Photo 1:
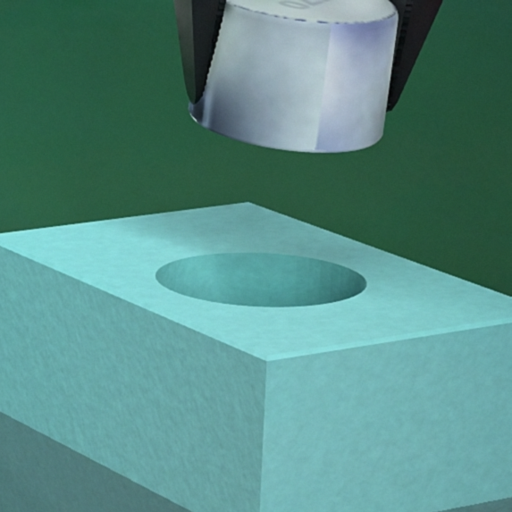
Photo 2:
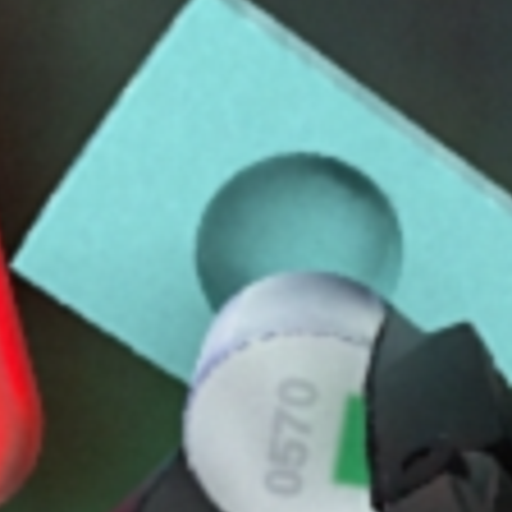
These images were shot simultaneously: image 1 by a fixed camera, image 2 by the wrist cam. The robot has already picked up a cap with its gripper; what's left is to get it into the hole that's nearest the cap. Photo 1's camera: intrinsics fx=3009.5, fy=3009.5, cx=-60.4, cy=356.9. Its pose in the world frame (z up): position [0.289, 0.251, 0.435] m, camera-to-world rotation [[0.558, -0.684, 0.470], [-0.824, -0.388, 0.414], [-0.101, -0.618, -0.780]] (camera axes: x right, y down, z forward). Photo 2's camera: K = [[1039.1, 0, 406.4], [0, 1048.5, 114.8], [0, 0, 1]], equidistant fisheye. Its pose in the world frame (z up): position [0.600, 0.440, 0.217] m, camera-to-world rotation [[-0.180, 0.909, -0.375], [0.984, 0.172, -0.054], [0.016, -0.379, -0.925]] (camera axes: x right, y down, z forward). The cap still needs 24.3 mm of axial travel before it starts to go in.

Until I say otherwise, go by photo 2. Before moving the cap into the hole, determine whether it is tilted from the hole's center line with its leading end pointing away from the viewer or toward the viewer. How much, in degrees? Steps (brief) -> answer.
Leading end at (310, 374)
20 mm back along its center line: (304, 438)
If it were straight, that would be at (321, 443)
The difference has a component of 7.1 px toward the viewer
At about 6.7 px/mm, that's 7.1 / 6.7 = 1.1 mm
Its rear end leans asin(1.1 / 20) = 3° that way, so its leading end points away from the viewer
Answer: Away, 3 degrees
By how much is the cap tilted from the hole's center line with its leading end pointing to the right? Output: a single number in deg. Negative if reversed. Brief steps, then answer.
Leading end at (310, 374)
20 mm back along its center line: (304, 438)
If it were straight, that would be at (321, 443)
The difference has a component of 16.2 px to the left
At about 7.79 px/mm, that's 16.2 / 7.79 = 2.1 mm
Its rear end leans asin(2.1 / 20) = 6° that way, so its leading end points to the right
Answer: +6
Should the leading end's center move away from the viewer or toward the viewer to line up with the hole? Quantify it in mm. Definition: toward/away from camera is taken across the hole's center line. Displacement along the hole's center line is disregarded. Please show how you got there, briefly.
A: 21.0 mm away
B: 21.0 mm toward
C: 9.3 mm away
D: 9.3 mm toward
Photo 2: leading end at (310, 374), hole at (299, 255)
Photo 1: leading end at (285, 123), hole at (260, 278)
Let g be the gap along the axis, d the offset away from photo 2's camera, and s the offset to the right in photo 2
s ≈ -1.3 mm
In photo 2 it looks 17.2 mm out along the axis: 0.35 g + 0.94 d + 0.01 s = 17.2
In photo 1 it looks 25.8 mm out along the axis: 0.97 g + 0.25 d + 0.04 s = 25.8
Solving: g = 24.3 mm, d = 9.3 mm
Answer: D
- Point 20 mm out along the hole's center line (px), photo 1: (266, 160)
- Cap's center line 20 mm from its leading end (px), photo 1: (302, 5)
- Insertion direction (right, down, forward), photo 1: [-0.01, 0.96, 0.28]
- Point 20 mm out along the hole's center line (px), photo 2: (307, 302)
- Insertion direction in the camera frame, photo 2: [-0.16, -0.22, 0.96]
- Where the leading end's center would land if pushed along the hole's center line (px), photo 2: (299, 308)
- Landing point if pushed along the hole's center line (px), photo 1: (278, 265)
